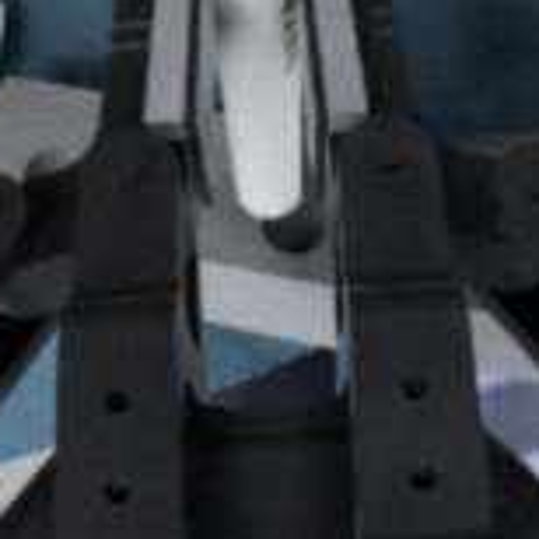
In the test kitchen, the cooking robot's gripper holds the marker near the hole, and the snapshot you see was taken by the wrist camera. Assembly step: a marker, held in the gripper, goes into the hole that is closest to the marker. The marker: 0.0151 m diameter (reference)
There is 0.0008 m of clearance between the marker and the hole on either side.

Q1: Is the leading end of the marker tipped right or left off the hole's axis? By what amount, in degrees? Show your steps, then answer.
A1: Leading end at (269, 190)
50 mm back along its center line: (259, 69)
If it were straight, that would be at (230, 59)
The difference has a component of 25.4 px right
At about 5.34 px/mm, that's 25.4 / 5.34 = 4.8 mm
Its rear end leans asin(4.8 / 50) = 6° that way, so its leading end points left
=> left, 6°
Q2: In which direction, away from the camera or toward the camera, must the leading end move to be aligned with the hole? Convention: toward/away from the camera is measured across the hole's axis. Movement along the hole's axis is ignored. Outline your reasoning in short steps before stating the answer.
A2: Leading end at (269, 190), hole at (295, 223)
Gap along the axis ≈ 9.7 mm
Pushed straight in, it lands at (275, 209)
Its miss has a component of 18.8 px away from the camera
Scale that way ≈ 3.54 px/mm
Offset = 18.8 / 3.54 = 5.3 mm
=> toward
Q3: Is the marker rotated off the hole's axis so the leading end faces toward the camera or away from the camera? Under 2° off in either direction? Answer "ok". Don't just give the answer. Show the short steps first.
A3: If it were straight, the marker would be seen about 31° from end-on
It's seen about 27° from end-on
Its rear end leans 31 - 27 = 4° toward the camera, so its leading end points away from the camera
=> away
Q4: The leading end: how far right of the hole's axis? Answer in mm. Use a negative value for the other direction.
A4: -3.9
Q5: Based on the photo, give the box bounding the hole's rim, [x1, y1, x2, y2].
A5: [261, 193, 329, 254]
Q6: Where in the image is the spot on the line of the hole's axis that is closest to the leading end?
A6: (290, 204)
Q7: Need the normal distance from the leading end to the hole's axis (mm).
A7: 6.6 mm
